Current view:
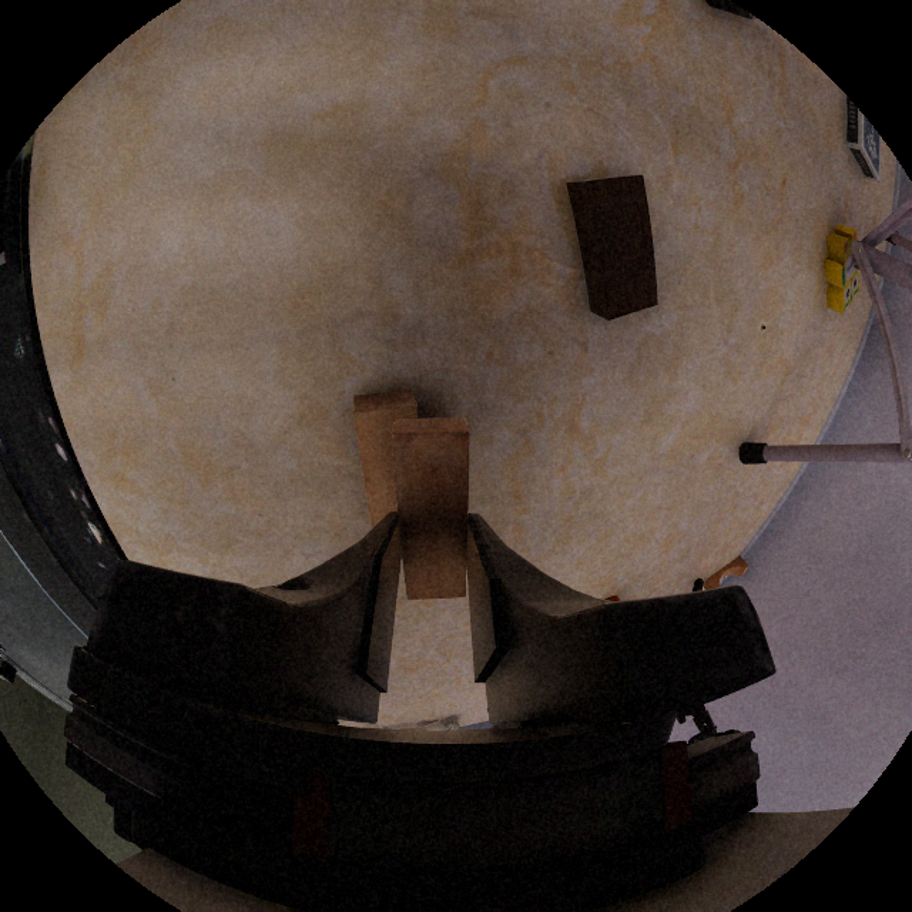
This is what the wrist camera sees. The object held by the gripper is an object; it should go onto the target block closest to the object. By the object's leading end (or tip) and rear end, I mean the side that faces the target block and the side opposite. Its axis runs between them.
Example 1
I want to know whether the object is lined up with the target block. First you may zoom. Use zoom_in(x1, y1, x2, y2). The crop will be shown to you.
zoom_in(280, 330, 640, 690)
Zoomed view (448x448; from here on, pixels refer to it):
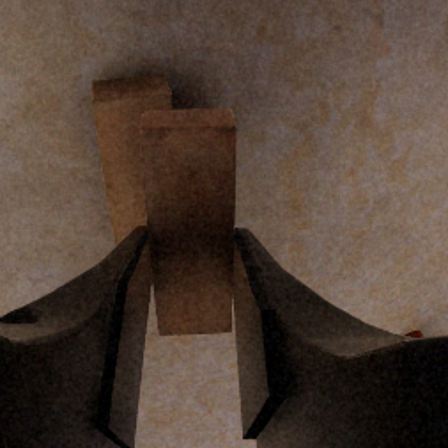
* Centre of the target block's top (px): [140, 190]
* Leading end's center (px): [190, 221]
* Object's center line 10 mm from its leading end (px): [191, 238]
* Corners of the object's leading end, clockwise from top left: [142, 109], [231, 107], [227, 304], [159, 307]
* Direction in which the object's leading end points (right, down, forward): [-0.08, -0.42, 0.90]
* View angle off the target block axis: 40°
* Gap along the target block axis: 22.4 mm
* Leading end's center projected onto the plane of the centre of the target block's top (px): [177, 178]

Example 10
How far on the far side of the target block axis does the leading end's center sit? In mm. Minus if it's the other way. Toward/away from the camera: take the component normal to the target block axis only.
-1.8

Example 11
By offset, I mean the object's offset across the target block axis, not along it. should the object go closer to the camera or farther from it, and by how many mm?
farther from the camera, 1.8 mm

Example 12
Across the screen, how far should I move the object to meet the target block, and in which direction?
14.1 mm to the left

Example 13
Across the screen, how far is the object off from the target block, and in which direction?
14.1 mm to the right

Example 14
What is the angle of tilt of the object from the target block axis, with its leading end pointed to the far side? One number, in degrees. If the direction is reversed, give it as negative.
13

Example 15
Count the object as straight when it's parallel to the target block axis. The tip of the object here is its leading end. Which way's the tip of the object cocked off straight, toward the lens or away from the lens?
Away

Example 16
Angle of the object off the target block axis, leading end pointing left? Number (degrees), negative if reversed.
-8

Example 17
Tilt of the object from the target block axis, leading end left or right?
Right
